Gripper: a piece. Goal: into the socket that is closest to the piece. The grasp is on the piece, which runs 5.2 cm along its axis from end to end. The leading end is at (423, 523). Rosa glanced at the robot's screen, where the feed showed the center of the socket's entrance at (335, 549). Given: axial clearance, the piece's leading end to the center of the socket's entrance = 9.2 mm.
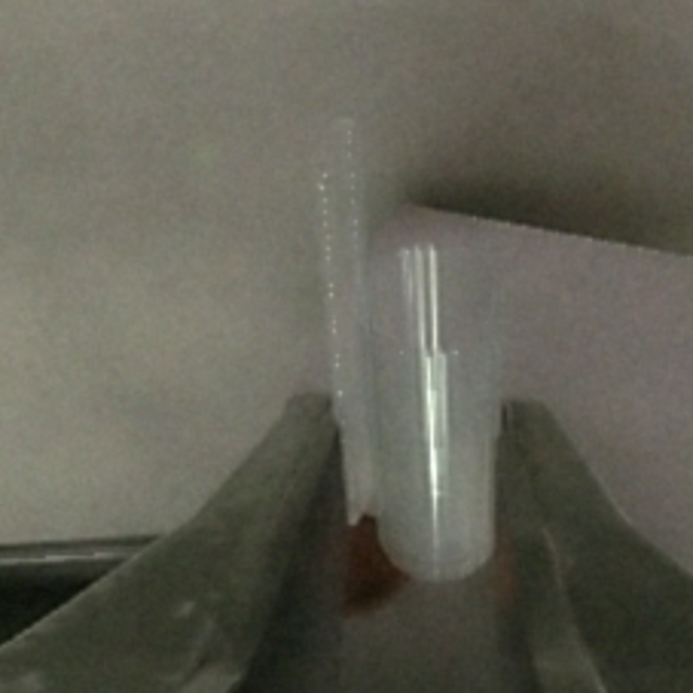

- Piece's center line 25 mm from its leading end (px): (416, 372)
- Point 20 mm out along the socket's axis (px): (288, 446)
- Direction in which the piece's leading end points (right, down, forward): [0.04, 0.68, 0.73]
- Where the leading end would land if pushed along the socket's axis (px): (439, 568)
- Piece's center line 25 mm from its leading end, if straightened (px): (369, 376)
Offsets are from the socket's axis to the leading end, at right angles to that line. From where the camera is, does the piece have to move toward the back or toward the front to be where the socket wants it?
back
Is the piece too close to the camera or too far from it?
Too close
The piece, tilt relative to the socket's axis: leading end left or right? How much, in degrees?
9 degrees left
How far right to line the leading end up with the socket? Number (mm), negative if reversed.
-9.4
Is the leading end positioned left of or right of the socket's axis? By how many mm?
9.4 mm right
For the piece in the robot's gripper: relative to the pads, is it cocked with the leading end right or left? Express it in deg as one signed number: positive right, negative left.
-1
